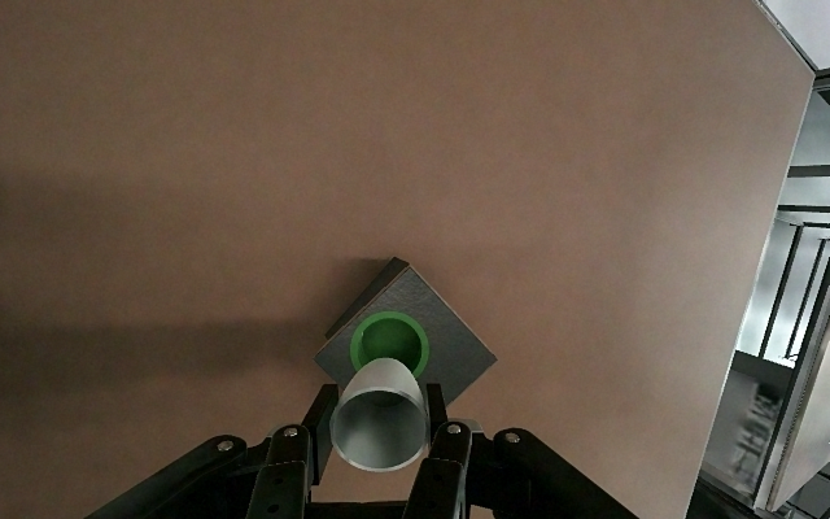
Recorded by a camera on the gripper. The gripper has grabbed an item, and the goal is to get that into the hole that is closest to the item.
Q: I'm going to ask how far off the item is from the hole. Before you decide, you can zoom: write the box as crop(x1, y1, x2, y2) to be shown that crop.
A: crop(310, 290, 480, 460)
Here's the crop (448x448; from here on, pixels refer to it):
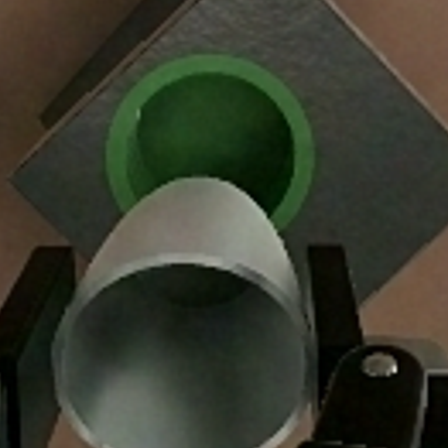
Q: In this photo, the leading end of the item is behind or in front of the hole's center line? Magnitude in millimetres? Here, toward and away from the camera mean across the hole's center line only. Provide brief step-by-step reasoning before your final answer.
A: Leading end at [199, 235], hole at [210, 157]
Gap along the axis ≈ 36.5 mm
Pushed straight in, it lands at [209, 174]
Its miss has a component of 17.5 px away from the viewer
Scale that way ≈ 4.04 px/mm
Offset = 17.5 / 4.04 = 4.3 mm
Answer: 4.3 mm behind
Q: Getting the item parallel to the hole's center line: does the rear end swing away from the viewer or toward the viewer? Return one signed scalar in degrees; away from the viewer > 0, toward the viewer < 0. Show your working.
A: If it were straight, the item would be seen about 23° from end-on
It's seen about 35° from end-on
Its rear end leans 35 - 23 = 12° away from the viewer, so its leading end points toward the viewer
Answer: -12
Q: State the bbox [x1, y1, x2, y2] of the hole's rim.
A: [124, 72, 295, 241]
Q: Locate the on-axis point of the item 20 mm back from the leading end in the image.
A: [191, 302]
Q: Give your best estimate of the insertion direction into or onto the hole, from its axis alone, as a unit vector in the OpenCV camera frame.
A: [-0.02, -0.04, 1.00]
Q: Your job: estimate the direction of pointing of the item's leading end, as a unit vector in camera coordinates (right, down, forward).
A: [-0.02, -0.24, 0.97]
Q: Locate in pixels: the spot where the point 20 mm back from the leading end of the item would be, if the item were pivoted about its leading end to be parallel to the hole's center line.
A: [191, 280]
